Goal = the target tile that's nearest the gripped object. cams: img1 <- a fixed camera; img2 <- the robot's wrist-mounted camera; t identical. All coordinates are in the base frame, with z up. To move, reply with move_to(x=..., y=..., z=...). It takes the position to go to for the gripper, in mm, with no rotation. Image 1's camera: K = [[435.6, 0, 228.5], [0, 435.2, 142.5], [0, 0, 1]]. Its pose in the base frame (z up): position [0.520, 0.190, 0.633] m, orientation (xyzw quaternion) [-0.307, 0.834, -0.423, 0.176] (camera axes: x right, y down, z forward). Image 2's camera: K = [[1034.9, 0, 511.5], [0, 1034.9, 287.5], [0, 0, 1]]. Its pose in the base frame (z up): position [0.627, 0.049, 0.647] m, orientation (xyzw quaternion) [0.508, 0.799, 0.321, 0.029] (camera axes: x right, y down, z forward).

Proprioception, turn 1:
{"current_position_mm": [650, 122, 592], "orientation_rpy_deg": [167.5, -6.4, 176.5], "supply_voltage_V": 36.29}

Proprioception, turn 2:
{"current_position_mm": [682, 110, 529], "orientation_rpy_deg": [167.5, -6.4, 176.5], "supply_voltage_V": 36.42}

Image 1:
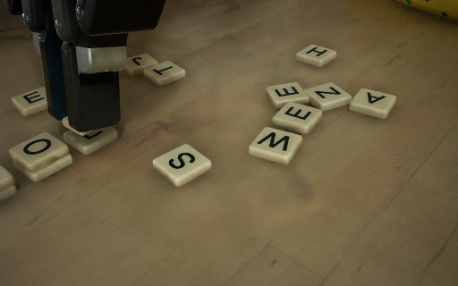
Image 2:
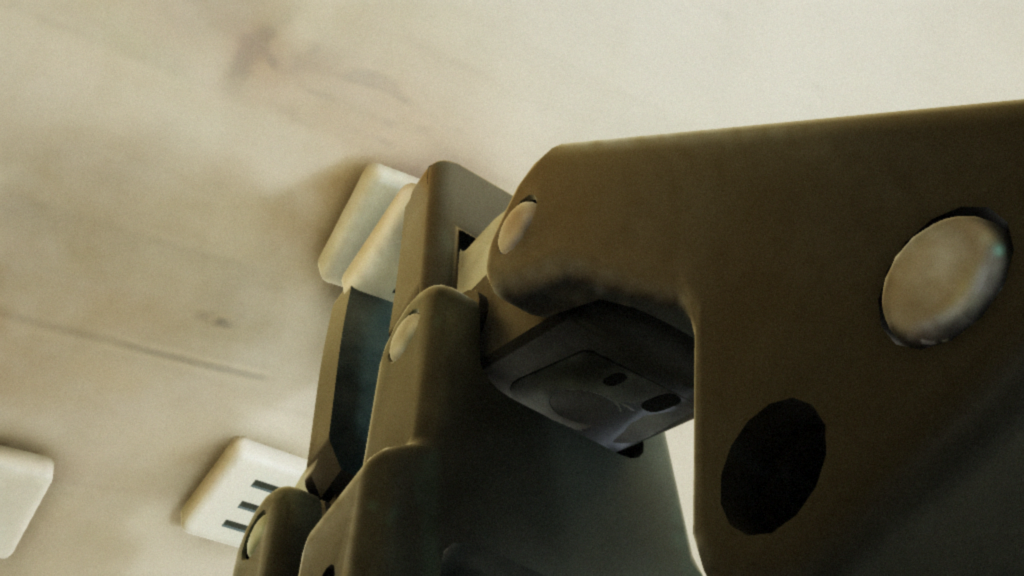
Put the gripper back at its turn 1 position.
move_to(x=650, y=122, z=592)
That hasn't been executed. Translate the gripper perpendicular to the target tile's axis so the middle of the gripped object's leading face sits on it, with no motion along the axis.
move_to(x=686, y=110, z=529)
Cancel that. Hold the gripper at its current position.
move_to(x=682, y=110, z=529)
